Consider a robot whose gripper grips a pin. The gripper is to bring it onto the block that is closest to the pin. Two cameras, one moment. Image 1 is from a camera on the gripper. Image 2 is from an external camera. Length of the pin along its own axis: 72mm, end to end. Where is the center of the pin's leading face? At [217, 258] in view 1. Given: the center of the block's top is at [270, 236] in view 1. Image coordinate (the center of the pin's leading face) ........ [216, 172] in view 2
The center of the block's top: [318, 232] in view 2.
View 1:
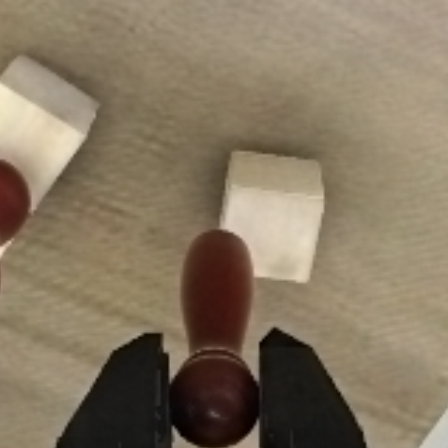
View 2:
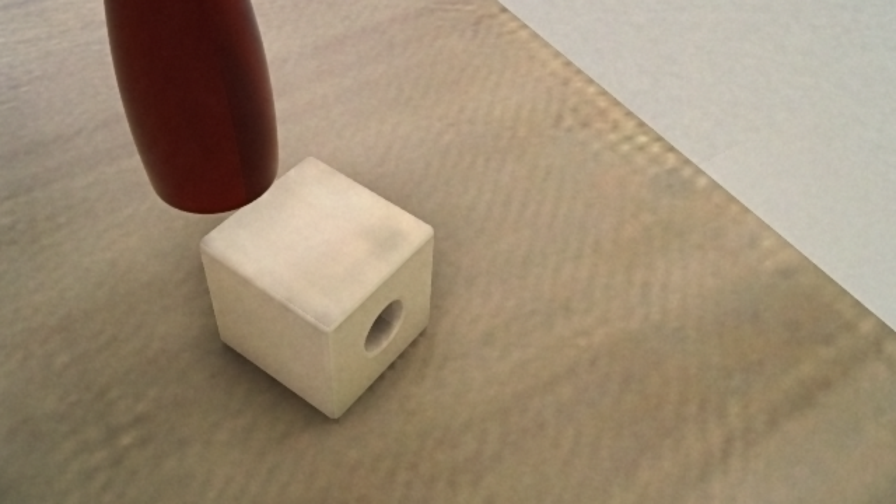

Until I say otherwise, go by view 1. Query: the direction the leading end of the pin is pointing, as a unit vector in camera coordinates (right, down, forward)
[0.00, -0.29, 0.96]

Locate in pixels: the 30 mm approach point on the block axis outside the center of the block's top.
[276, 290]

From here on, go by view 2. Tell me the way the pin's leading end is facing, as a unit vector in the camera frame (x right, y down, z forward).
[-0.02, 0.68, 0.73]

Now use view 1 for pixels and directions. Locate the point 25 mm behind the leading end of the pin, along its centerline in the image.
[216, 304]

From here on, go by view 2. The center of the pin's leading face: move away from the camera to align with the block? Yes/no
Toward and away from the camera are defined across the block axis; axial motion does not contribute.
Yes

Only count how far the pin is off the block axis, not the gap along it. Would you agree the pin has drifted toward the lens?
Yes

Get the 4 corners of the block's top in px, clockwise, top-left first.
[194, 239], [309, 150], [437, 225], [328, 329]

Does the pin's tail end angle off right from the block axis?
No

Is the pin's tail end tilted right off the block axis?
No

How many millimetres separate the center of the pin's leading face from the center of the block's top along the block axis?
23.3 mm

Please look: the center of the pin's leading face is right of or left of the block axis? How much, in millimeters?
14.5 mm left

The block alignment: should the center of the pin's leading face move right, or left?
Right

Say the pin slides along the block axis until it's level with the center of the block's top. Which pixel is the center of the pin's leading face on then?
[233, 277]

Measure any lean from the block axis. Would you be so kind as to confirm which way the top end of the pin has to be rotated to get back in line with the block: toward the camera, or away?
Toward

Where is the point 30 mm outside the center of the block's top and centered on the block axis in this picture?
[311, 92]

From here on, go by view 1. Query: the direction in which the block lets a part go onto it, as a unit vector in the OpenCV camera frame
[-0.01, -0.35, 0.94]

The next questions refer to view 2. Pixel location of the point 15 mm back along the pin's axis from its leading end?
[196, 87]

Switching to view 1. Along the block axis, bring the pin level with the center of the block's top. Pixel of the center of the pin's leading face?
[218, 218]

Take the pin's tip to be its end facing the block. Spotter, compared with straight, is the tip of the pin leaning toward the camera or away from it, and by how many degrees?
Away from the camera, 3°

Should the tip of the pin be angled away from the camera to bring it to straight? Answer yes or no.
no

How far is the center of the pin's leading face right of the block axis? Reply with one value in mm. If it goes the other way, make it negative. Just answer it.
-15.1
